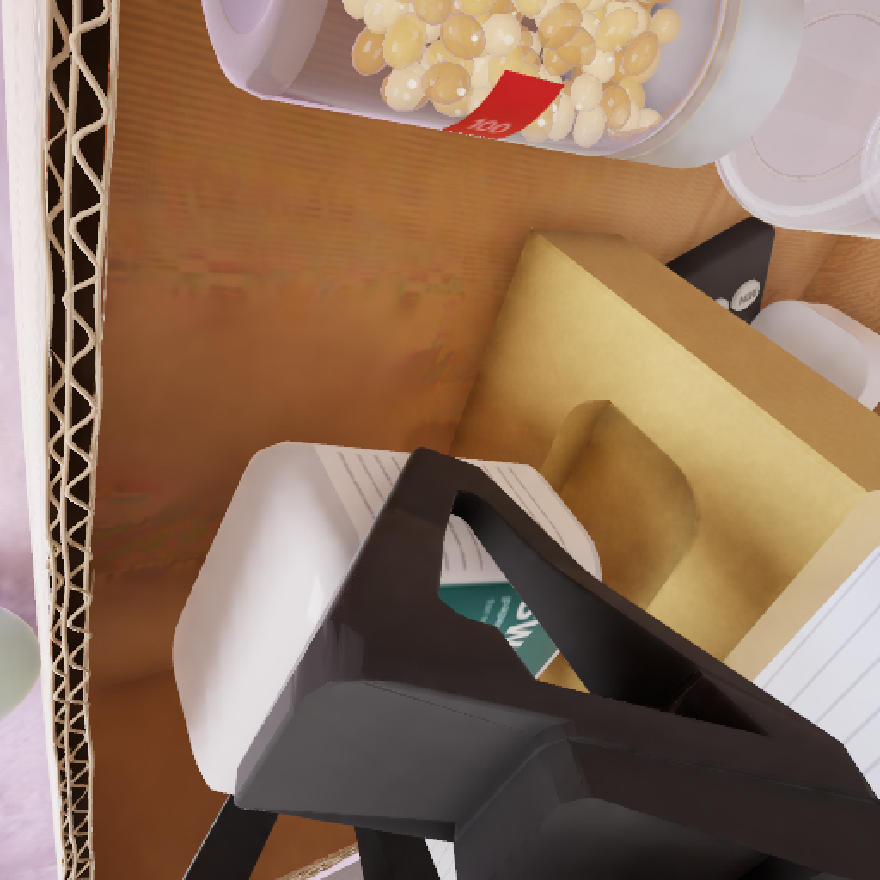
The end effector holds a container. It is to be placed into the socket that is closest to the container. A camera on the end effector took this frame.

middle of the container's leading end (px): (491, 602)
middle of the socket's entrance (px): (585, 542)
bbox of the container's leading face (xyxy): [408, 464, 599, 737]
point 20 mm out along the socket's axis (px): (518, 559)
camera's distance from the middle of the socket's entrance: 16.8 cm
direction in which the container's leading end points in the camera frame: [0.77, 0.09, 0.63]
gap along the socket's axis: 21 mm
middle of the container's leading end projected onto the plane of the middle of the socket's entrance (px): (557, 582)
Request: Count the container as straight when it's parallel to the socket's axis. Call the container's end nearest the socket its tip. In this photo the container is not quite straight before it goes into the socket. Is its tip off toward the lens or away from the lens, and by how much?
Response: Away from the lens, 9°
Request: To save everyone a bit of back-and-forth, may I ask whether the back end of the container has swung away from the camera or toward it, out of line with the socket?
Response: Toward
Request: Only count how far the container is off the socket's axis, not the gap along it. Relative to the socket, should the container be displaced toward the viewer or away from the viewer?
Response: Toward the viewer
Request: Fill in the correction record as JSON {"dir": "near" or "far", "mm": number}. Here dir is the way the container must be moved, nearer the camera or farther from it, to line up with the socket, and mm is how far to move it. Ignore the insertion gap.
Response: {"dir": "near", "mm": 14}
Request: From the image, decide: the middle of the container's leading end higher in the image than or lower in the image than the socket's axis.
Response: lower
